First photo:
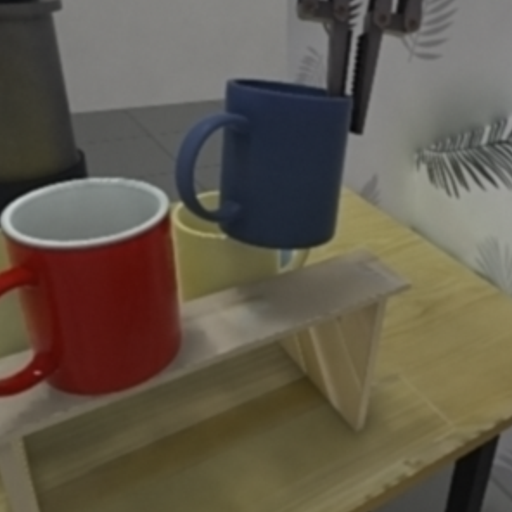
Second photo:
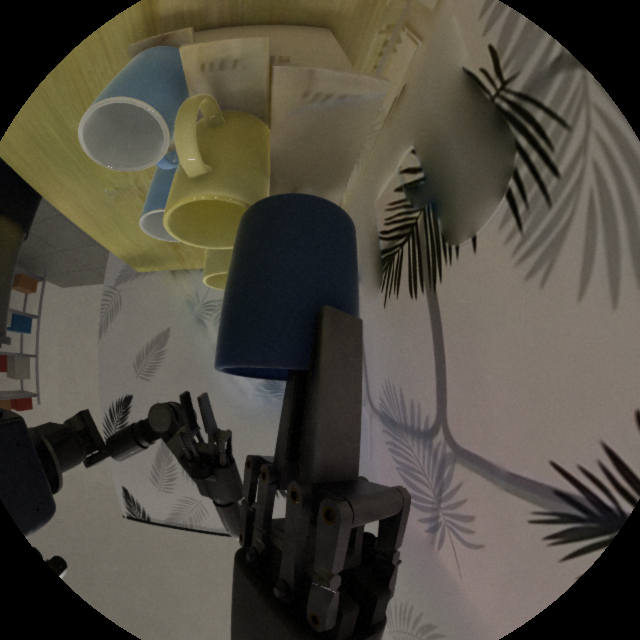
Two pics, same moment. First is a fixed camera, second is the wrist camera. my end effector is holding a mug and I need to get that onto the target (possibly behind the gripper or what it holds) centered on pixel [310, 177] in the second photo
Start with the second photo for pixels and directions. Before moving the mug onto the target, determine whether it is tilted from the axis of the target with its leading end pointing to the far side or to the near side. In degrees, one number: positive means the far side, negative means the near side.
9
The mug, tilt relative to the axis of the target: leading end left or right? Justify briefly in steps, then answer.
Leading end at (297, 232)
50 mm back along its center line: (291, 298)
If it were straight, that would be at (298, 302)
The difference has a component of 6.0 px left
At about 1.63 px/mm, that's 6.0 / 1.63 = 3.7 mm
Its tail end leans asin(3.7 / 50) = 4° that way, so its leading end points right
Final answer: right
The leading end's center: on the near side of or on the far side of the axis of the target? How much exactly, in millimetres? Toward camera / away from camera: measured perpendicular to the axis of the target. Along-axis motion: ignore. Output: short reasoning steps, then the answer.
The second photo: leading end at (297, 232), target at (310, 177)
The first photo: leading end at (277, 230), target at (284, 298)
Let g be the gap along the axis, d the offset away from the second photo's camera, and s the offset to the right in the second photo
s ≈ -10.4 mm
In the second photo it looks 37.5 mm out along the axis: 0.76 g + 0.65 d + 0.02 s = 37.5
In the first photo it looks 46.6 mm out along the axis: 0.82 g - 0.33 d - 0.47 s = 46.6
Solving: g = 50.5 mm, d = -1.0 mm
Final answer: near side, 1.0 mm
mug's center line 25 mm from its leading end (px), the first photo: (280, 195)
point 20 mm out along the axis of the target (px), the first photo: (284, 274)
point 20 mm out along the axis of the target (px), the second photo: (311, 197)
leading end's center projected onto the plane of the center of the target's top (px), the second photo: (297, 177)
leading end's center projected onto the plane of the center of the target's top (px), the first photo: (277, 291)
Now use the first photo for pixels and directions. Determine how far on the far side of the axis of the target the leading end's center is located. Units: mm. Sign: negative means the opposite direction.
9.0
